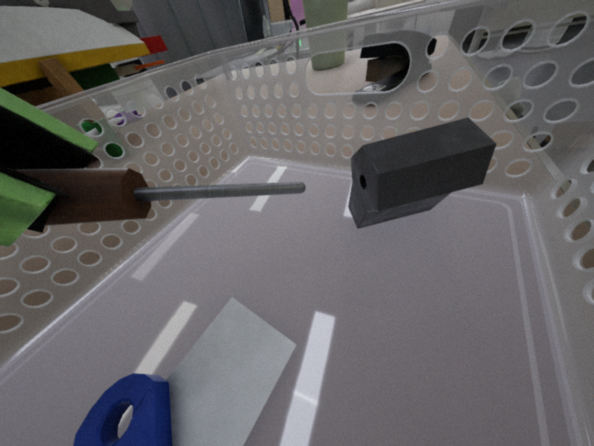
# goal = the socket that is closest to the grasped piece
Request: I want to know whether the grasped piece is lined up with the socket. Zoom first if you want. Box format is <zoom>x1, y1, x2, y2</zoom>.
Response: <zoom>230, 90, 390, 250</zoom>
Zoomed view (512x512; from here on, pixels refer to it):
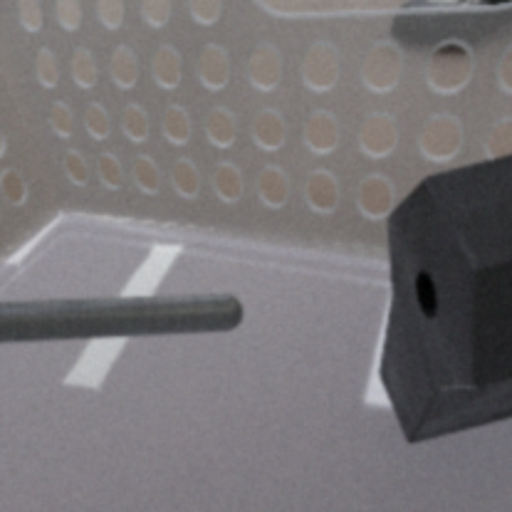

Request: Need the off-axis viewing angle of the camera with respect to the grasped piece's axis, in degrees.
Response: 73°

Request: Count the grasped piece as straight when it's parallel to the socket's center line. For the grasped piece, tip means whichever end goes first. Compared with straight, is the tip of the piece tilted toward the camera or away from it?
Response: The tip is tilted 13° away from the camera.

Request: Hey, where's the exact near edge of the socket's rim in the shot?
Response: (435, 292)

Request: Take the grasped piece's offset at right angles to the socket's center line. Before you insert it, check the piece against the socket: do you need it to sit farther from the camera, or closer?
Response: Closer

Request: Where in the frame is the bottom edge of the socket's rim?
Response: (430, 318)

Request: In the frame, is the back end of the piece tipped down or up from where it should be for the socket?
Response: up

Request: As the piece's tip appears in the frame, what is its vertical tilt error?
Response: Tip tilted down

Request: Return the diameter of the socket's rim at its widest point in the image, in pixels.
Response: 48 px

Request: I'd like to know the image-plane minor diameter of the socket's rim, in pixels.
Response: 18 px

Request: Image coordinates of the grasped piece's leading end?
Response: (242, 312)

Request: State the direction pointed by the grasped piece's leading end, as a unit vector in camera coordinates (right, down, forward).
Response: [0.97, -0.09, 0.23]

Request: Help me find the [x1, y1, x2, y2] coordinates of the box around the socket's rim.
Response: [416, 270, 436, 318]

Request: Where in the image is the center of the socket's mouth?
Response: (426, 294)

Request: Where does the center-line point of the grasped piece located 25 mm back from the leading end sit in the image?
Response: (51, 320)

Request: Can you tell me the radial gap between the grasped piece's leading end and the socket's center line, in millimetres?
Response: 7.0 mm
